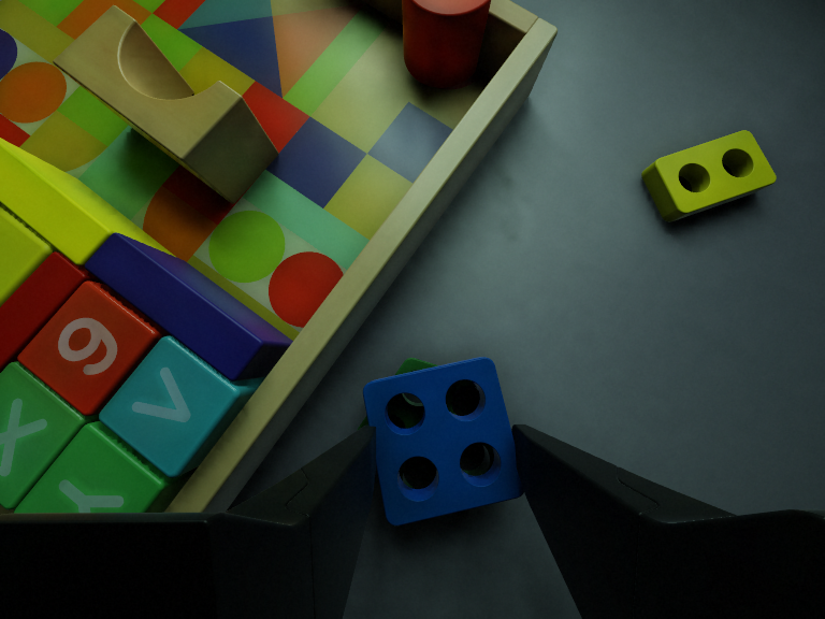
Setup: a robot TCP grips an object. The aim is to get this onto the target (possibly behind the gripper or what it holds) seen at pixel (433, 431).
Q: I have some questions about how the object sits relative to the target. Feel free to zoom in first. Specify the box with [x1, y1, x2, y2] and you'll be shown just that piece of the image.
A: [290, 260, 560, 530]
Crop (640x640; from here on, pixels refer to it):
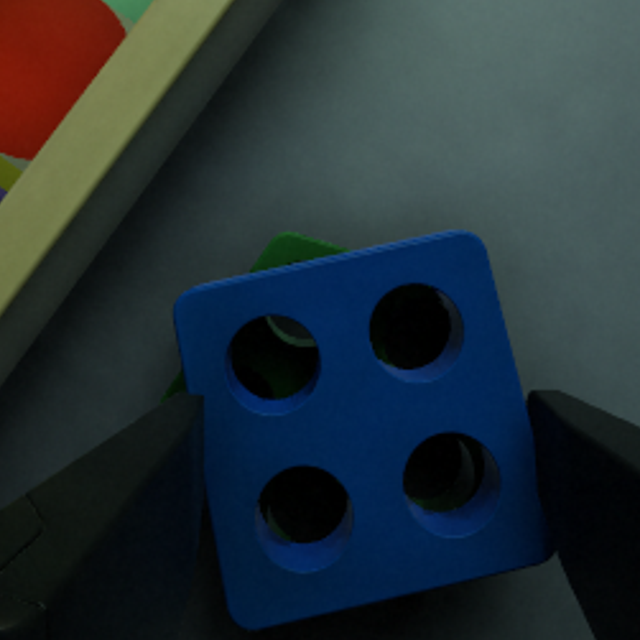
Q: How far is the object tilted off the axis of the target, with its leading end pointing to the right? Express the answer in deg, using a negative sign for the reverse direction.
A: 0
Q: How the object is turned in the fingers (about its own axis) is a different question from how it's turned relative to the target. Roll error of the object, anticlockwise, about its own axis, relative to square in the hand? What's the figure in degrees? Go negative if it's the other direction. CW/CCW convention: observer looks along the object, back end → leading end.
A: 12
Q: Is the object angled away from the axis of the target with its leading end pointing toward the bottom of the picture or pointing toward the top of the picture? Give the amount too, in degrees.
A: 0°
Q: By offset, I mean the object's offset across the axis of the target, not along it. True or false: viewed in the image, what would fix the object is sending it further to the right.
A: False
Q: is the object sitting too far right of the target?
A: yes
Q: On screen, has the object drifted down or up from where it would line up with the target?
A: Up
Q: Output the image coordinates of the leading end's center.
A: (356, 408)
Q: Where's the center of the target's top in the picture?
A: (340, 407)
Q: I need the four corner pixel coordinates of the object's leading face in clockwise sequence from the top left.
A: (177, 289), (466, 225), (543, 533), (236, 605)
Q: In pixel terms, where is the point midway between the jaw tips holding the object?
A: (355, 430)
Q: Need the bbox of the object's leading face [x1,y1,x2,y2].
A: [177, 225, 543, 605]
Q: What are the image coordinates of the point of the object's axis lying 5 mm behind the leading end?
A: (359, 417)
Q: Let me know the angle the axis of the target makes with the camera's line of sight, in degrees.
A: 13
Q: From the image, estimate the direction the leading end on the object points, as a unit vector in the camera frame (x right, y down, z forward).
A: [0.00, 0.15, 0.99]
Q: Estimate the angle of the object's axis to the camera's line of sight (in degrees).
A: 14
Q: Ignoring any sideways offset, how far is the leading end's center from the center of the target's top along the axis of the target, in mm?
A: Can't tell exactly from nearly end-on: roughly 0 to 9 mm. A side view would help.
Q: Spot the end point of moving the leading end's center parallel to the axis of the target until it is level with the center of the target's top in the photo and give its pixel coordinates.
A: (353, 402)
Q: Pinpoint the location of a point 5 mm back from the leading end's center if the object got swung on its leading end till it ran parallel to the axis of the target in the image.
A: (359, 417)
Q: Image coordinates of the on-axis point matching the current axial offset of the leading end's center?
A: (342, 413)
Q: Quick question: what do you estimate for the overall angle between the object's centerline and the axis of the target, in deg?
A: 0
